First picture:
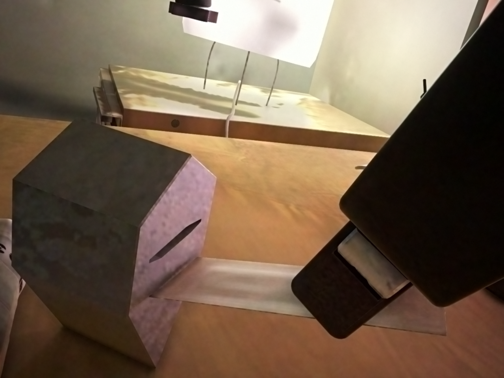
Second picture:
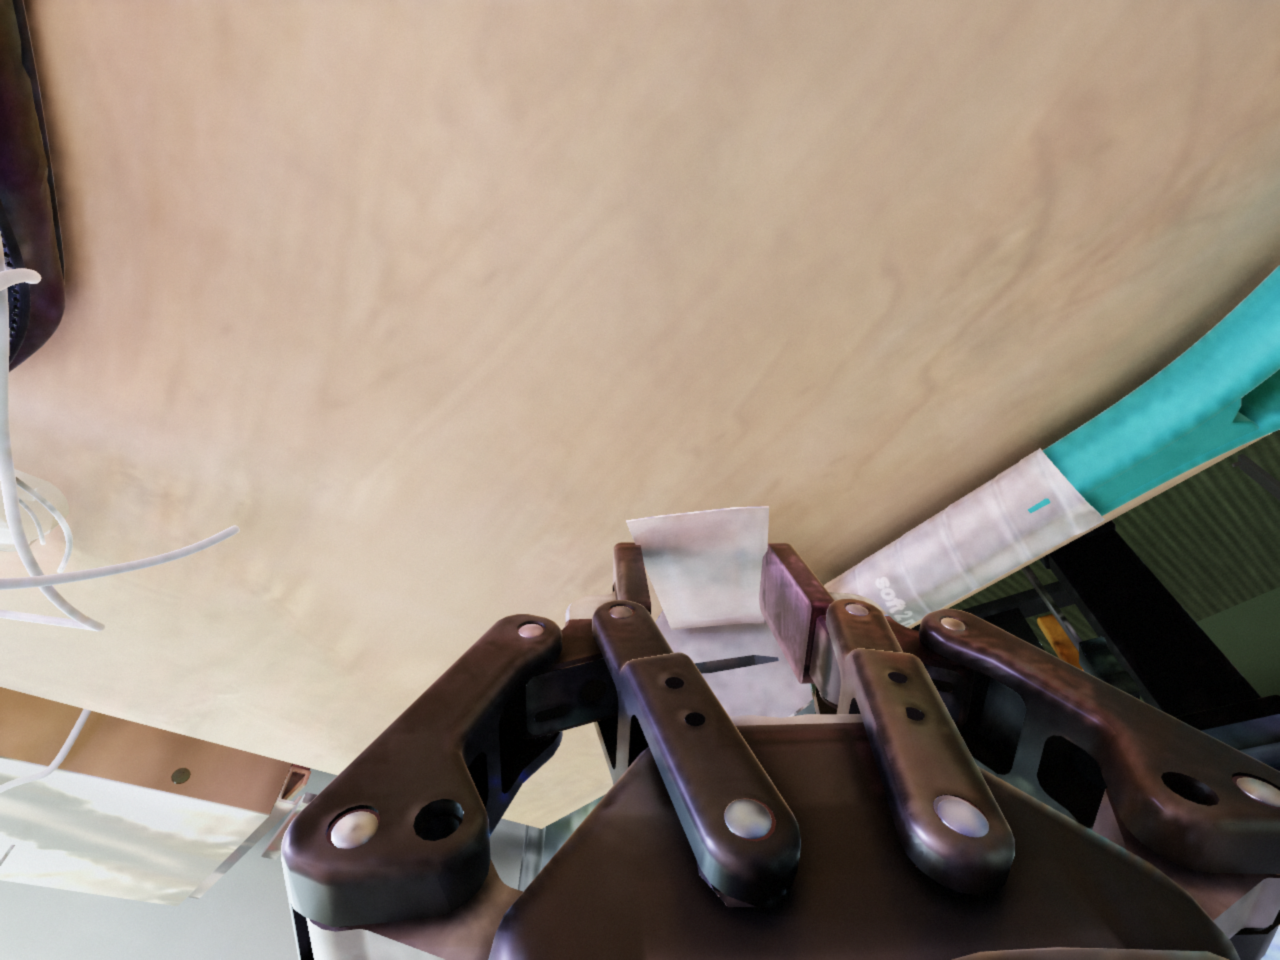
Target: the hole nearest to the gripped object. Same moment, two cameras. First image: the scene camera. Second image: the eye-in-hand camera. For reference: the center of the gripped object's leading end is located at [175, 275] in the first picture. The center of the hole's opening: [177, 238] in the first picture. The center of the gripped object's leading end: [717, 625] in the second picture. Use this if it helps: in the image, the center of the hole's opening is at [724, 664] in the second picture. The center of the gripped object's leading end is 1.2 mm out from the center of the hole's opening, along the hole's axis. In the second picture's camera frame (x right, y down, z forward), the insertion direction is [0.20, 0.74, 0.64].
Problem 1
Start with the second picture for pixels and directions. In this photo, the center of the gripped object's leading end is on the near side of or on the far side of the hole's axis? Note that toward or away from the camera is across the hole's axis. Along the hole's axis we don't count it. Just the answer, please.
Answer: far side

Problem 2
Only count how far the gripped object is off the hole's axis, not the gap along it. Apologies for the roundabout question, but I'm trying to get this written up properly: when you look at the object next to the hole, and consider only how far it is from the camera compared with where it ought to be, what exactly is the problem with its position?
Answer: It's too far from the camera

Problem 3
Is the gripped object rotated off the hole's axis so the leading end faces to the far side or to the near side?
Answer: far side

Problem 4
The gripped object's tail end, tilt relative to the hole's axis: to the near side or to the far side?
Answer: near side

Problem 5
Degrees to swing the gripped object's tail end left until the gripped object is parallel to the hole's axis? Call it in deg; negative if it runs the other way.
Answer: 0
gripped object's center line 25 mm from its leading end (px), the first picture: [234, 282]
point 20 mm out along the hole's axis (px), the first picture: [226, 257]
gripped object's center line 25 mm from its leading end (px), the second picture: [713, 604]
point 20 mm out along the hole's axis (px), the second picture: [717, 633]
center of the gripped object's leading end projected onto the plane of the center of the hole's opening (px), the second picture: [717, 627]
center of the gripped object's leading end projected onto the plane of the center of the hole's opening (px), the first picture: [172, 274]

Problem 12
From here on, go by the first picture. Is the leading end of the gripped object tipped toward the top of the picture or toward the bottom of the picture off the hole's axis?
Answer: down

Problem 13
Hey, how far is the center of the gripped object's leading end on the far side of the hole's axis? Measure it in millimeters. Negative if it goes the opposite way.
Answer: 10

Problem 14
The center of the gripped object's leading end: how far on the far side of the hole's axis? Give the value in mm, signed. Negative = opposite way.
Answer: 10
